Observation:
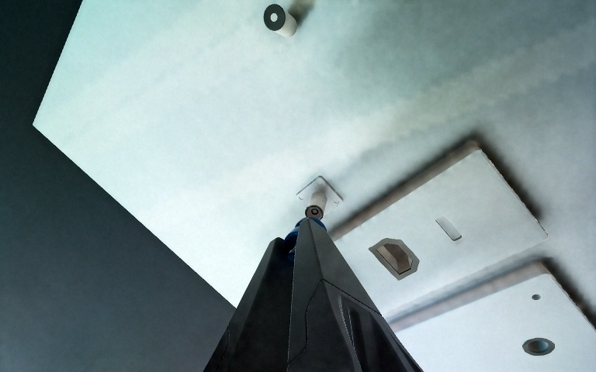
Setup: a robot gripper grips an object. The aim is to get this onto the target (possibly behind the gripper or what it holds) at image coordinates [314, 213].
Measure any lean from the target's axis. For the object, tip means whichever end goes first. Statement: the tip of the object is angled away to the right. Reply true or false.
true

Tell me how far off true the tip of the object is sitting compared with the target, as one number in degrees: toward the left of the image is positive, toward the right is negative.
-11°

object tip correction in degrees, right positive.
-11

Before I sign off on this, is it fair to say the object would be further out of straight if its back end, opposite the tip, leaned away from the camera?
No

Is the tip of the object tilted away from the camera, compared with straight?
Yes

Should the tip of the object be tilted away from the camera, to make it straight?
No

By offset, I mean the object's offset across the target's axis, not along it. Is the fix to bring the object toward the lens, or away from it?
Toward the lens, 5.5 mm.
